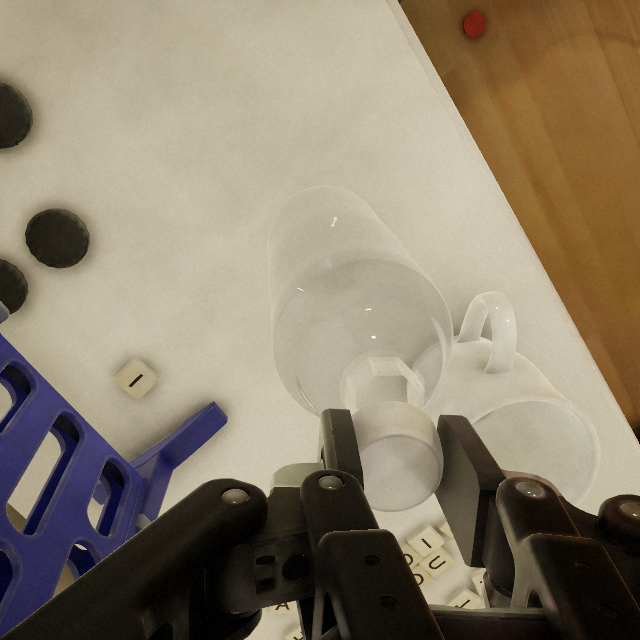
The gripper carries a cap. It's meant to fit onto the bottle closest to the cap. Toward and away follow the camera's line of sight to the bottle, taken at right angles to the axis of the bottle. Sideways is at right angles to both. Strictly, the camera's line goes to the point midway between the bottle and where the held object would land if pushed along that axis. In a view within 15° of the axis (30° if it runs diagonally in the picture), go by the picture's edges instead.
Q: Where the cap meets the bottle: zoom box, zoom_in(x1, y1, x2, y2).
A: zoom_in(280, 360, 460, 540)
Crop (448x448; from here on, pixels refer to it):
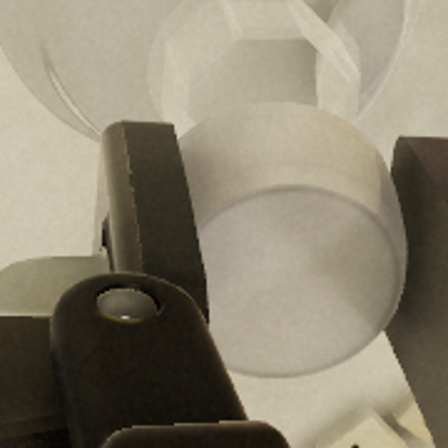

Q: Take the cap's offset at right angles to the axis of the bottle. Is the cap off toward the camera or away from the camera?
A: away from the camera

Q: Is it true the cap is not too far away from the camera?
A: No

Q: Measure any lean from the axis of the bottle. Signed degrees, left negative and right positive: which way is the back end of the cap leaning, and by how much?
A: -4°

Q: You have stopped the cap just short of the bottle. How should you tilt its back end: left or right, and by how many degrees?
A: Right, 4°

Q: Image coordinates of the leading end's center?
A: (267, 211)

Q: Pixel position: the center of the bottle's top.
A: (267, 111)

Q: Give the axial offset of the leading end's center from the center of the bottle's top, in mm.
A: 9.3

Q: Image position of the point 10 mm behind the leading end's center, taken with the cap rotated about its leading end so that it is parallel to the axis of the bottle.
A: (286, 263)

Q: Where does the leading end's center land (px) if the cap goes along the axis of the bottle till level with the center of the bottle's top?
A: (251, 168)
